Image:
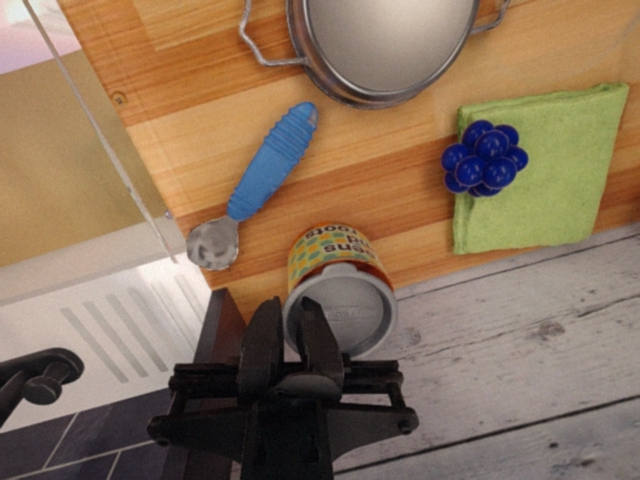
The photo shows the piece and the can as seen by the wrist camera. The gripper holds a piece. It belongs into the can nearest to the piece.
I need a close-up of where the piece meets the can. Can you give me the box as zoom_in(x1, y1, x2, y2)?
zoom_in(210, 200, 450, 440)
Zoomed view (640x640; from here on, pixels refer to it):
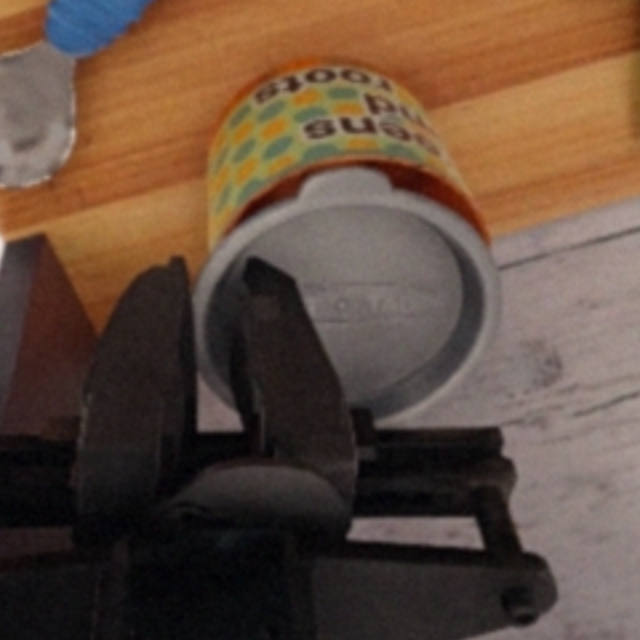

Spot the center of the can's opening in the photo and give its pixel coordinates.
[352, 278]

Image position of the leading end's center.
[342, 303]

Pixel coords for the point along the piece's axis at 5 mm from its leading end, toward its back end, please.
[345, 319]

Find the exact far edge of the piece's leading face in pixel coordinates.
[363, 394]

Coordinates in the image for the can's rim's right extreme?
[487, 247]

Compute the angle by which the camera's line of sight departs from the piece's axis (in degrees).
40.4 deg

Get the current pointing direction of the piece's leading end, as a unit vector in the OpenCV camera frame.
[-0.08, -0.45, 0.89]

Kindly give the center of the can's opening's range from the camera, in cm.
19.7 cm

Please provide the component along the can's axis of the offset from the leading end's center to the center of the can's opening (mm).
9 mm

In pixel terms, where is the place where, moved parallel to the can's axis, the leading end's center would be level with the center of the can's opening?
[336, 277]

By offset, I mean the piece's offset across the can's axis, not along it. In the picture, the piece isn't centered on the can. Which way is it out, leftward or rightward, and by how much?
Leftward, 4 mm

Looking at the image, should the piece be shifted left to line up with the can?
No

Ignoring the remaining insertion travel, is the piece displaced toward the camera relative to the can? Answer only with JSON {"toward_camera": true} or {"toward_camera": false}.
{"toward_camera": true}
